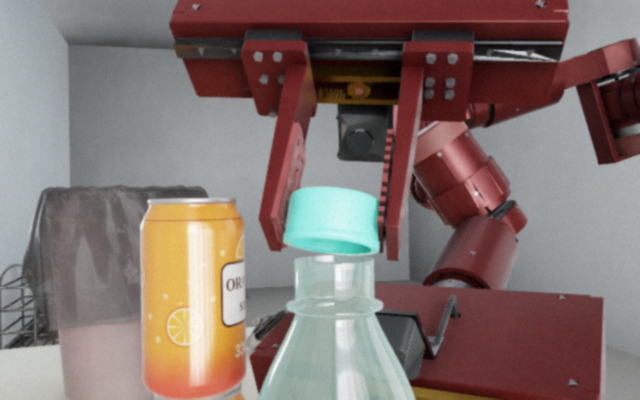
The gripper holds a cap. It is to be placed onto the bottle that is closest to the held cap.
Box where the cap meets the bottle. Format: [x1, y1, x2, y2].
[240, 150, 430, 340]
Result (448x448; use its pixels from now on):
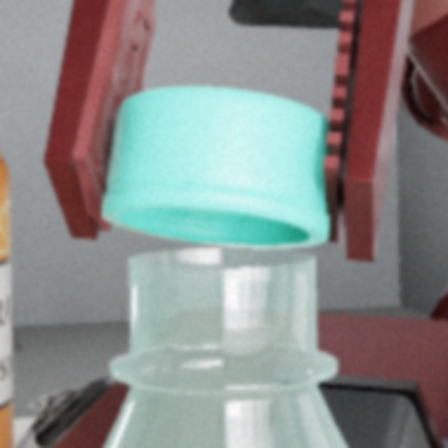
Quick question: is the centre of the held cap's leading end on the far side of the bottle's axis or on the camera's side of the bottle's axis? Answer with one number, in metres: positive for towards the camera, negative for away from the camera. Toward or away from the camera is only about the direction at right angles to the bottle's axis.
0.0022
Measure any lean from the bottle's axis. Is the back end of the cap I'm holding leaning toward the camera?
No.
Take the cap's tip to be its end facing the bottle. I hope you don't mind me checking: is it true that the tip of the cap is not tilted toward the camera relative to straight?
No
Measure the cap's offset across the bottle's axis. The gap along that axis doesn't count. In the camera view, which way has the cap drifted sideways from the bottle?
To the left
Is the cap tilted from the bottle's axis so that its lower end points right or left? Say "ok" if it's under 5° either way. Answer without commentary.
left
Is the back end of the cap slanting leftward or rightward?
It slants rightward.
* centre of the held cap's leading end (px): (214, 227)
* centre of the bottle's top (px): (223, 359)
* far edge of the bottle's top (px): (222, 339)
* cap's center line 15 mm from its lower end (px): (224, 128)
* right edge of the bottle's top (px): (338, 357)
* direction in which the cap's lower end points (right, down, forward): [-0.10, 0.96, -0.24]
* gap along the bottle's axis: 0.0196 m
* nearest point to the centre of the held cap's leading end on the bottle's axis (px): (221, 226)
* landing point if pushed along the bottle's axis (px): (216, 361)
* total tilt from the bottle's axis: 16°
